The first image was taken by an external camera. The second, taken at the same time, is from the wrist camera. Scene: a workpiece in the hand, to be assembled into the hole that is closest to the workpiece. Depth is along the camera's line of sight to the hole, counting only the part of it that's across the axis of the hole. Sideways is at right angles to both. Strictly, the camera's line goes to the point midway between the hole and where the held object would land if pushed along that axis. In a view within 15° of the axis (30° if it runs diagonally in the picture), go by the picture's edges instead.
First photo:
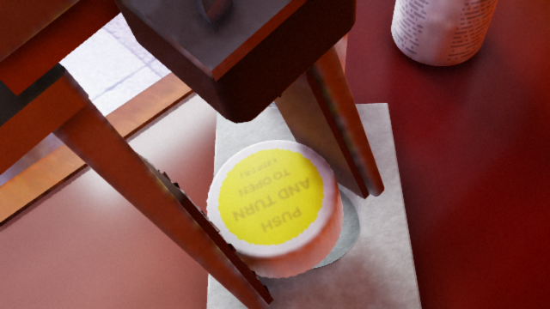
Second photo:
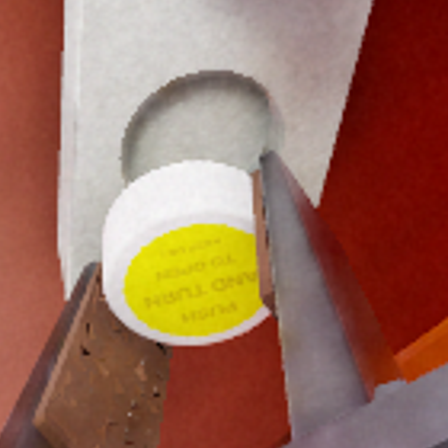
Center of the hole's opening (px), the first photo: x=301, y=213
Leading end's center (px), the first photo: x=280, y=217
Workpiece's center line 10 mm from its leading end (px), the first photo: x=273, y=202
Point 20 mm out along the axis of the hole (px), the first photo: x=301, y=181
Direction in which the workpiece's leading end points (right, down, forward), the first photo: [0.20, 0.51, 0.84]
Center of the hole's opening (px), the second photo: x=205, y=149
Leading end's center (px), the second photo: x=192, y=234
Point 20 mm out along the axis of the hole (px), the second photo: x=233, y=197
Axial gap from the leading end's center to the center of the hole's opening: 17.4 mm
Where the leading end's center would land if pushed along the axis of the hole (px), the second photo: x=172, y=189
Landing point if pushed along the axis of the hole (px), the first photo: x=282, y=243

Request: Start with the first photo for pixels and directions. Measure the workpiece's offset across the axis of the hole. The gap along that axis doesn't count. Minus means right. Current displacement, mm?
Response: 6.7 mm

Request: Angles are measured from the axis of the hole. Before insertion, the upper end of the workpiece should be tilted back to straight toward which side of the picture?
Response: Right

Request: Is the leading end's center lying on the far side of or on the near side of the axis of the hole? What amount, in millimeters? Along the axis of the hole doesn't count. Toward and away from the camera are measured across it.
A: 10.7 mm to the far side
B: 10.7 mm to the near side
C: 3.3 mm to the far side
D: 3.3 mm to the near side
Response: B

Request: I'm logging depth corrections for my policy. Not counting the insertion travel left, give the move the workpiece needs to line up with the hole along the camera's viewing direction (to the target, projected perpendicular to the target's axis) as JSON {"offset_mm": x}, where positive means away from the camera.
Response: {"offset_mm": 10.7}

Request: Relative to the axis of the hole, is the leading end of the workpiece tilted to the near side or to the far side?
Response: Far side

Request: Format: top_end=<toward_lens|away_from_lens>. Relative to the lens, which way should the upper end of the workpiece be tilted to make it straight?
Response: top_end=away_from_lens
